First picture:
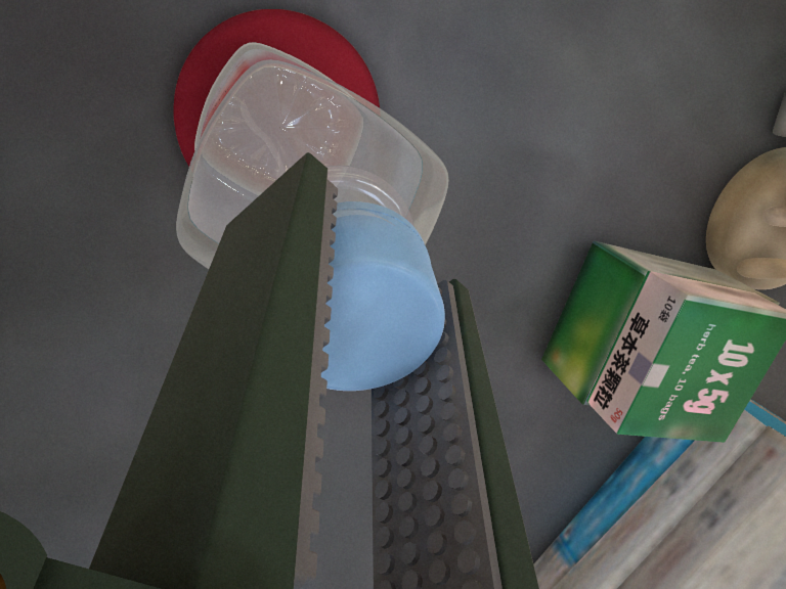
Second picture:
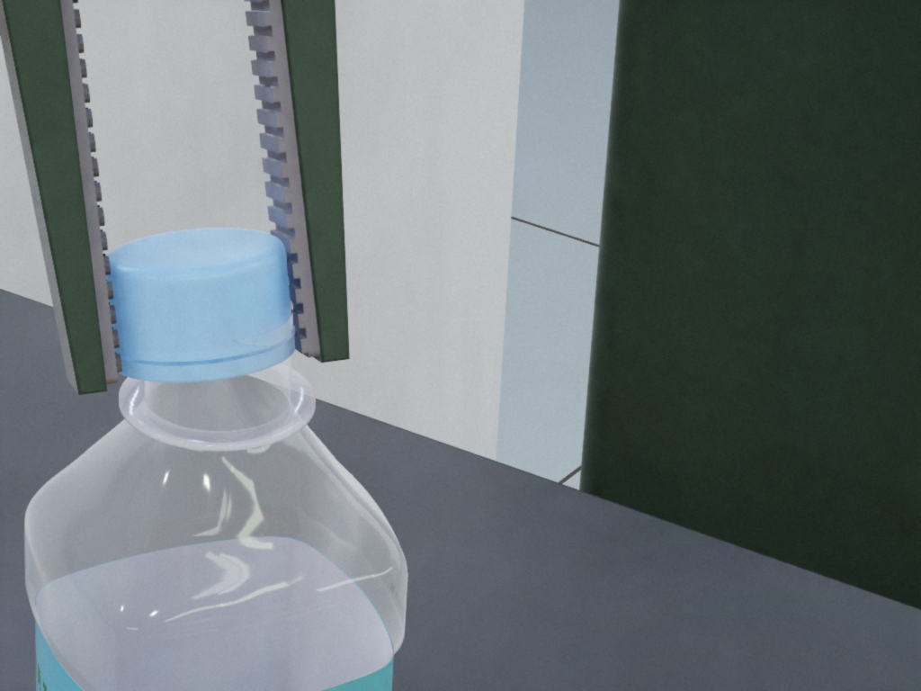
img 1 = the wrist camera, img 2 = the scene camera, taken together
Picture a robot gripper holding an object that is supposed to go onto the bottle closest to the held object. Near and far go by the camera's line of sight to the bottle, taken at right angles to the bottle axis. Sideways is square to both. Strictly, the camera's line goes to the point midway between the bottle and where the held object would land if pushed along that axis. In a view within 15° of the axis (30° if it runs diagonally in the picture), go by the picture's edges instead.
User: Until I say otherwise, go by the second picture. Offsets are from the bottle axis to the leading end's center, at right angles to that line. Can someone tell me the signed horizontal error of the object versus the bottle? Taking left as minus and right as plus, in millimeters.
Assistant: -2.4 mm
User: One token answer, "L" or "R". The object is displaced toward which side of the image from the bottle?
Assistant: L
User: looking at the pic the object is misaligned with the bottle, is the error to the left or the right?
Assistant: to the left
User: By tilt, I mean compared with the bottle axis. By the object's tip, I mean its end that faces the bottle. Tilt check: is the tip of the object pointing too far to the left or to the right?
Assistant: right
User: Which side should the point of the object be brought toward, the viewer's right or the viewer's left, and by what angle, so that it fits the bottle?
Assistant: The viewer's left, 6°
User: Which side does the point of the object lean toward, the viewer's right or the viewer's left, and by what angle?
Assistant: The viewer's right, 6°
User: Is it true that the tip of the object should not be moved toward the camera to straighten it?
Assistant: Yes
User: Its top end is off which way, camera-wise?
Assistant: Away from the camera.
